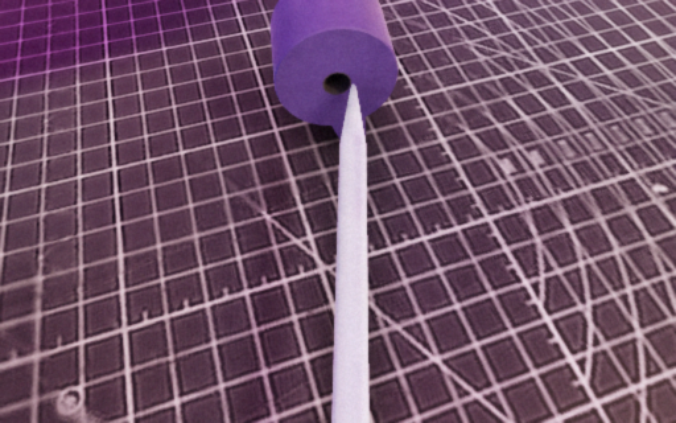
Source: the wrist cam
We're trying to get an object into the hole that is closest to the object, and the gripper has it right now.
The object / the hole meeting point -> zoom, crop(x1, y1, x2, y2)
crop(280, 40, 420, 180)
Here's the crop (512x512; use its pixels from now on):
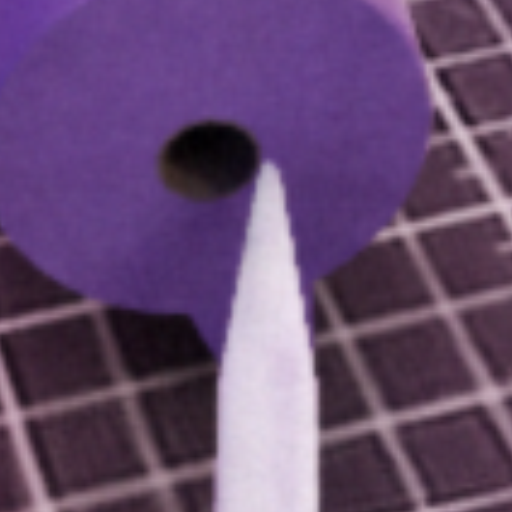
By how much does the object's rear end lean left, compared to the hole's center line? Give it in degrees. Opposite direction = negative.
9
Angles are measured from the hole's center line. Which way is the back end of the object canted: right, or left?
It's canted left.
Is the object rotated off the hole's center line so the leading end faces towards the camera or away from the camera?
towards
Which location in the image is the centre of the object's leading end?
(269, 166)
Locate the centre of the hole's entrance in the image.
(209, 161)
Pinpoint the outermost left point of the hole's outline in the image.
(161, 171)
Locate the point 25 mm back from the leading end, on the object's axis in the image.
(266, 470)
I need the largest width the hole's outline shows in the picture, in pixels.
98 px
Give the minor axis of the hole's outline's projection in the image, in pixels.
73 px
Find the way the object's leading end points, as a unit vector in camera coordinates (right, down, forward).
[0.02, -0.90, 0.44]
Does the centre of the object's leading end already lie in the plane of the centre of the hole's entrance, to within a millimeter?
yes
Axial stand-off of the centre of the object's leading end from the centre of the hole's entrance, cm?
0.08 cm
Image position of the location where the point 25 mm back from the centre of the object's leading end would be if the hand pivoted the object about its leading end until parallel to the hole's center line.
(329, 455)
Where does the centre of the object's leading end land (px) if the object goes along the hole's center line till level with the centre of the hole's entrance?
(267, 158)
